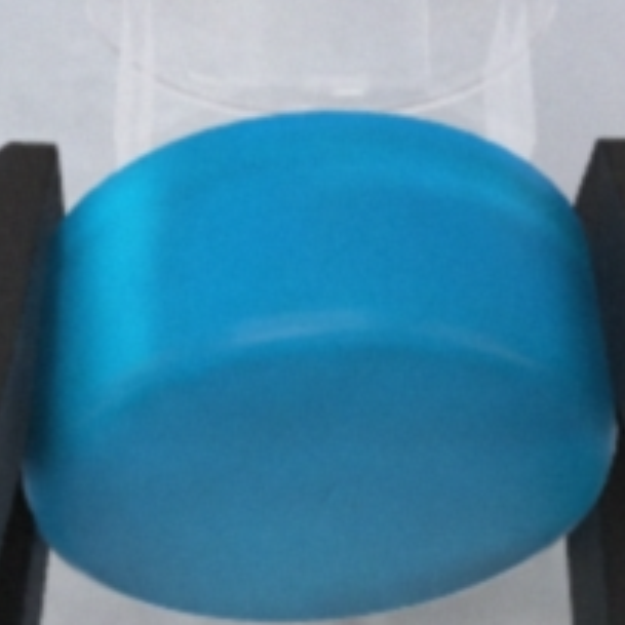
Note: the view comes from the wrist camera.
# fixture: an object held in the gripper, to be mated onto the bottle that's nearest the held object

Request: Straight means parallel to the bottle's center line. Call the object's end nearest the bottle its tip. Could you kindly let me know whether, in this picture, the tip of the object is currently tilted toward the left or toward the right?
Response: The tip is tilted toward the left.
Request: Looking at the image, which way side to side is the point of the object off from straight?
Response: Left
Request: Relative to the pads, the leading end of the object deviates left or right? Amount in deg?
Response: left, 1°
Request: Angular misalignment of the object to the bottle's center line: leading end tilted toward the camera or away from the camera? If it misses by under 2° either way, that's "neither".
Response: away
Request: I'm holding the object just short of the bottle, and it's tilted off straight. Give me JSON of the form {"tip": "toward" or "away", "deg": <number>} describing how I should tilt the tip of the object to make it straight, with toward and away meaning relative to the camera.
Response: {"tip": "toward", "deg": 13}
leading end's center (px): (320, 286)
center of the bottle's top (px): (326, 176)
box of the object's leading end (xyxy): [39, 104, 585, 430]
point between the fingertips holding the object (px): (324, 195)
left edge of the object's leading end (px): (40, 302)
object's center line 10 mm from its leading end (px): (327, 432)
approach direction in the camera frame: [-0.08, -0.85, 0.52]
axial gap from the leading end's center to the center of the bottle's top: 7.5 mm
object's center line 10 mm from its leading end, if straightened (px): (321, 449)
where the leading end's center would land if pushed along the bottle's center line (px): (320, 175)
